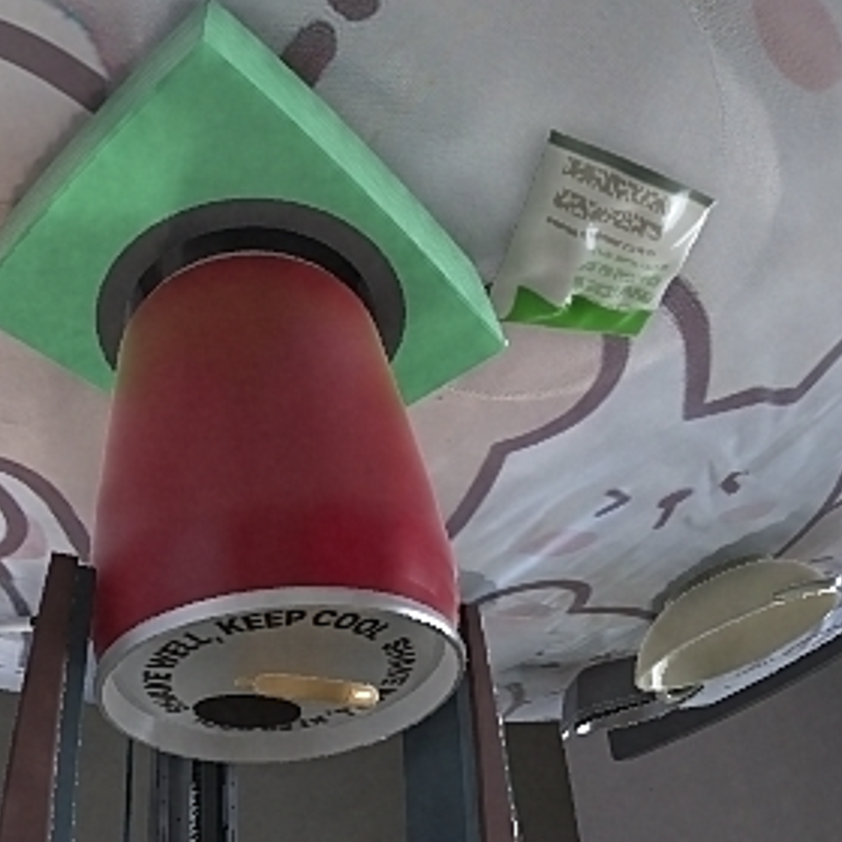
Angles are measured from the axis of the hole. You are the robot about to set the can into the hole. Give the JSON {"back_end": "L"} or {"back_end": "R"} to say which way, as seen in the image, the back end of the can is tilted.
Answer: {"back_end": "R"}
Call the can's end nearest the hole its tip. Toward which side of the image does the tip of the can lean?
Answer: Left
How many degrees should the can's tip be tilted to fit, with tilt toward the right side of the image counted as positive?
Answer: 3°
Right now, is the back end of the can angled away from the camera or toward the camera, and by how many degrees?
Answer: Toward the camera, 8 degrees
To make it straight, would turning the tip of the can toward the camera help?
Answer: Yes
